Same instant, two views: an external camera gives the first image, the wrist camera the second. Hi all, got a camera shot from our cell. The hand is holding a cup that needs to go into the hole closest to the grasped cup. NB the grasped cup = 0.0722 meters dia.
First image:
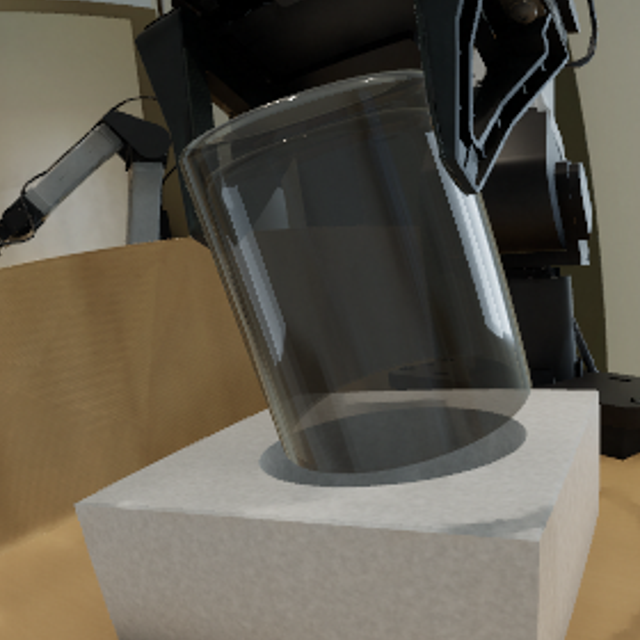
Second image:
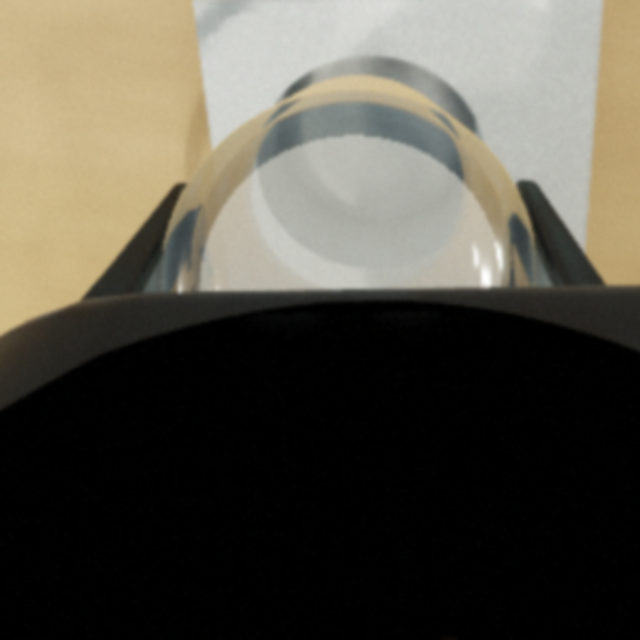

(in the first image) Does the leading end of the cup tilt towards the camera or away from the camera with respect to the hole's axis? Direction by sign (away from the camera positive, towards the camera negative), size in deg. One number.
10
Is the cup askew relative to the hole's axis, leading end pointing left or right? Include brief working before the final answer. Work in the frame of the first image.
Leading end at (404, 404)
50 mm back along its center line: (350, 234)
If it were straight, that would be at (380, 227)
The difference has a component of 31.2 px left
At about 3.85 px/mm, that's 31.2 / 3.85 = 8.1 mm
Its tail end leans asin(8.1 / 50) = 9° that way, so its leading end points right
=> right
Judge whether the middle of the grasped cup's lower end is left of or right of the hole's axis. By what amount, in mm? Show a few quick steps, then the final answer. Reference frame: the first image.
Leading end at (404, 404), hole at (391, 439)
Gap along the axis ≈ 9.4 mm
Pushed straight in, it lands at (407, 436)
Its miss has a component of 16.0 px right
Scale that way ≈ 3.51 px/mm
Offset = 16.0 / 3.51 = 4.6 mm
=> 4.6 mm right
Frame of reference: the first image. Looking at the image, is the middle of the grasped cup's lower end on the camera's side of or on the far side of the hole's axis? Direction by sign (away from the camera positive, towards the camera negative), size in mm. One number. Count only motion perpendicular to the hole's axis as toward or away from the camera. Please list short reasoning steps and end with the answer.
The first image: leading end at (404, 404), hole at (391, 439)
The second image: leading end at (359, 188), hole at (372, 168)
Let g be the gap along the axis, d the offset away from the first image's camera, and s the offset to the right in the first image
s ≈ 4.6 mm
In the first image it looks 9.4 mm out along the axis: 0.96 g + 0.27 d = 9.4
In the second image it looks 7.0 mm out along the axis: 0.39 g + 0.76 d + 0.52 s = 7.0
Solving: g = 9.5 mm, d = 1.2 mm
=> 1.2
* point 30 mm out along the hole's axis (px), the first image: (378, 334)
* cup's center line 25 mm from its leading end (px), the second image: (358, 206)
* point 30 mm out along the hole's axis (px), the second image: (366, 208)
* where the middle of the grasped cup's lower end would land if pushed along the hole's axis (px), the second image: (361, 176)
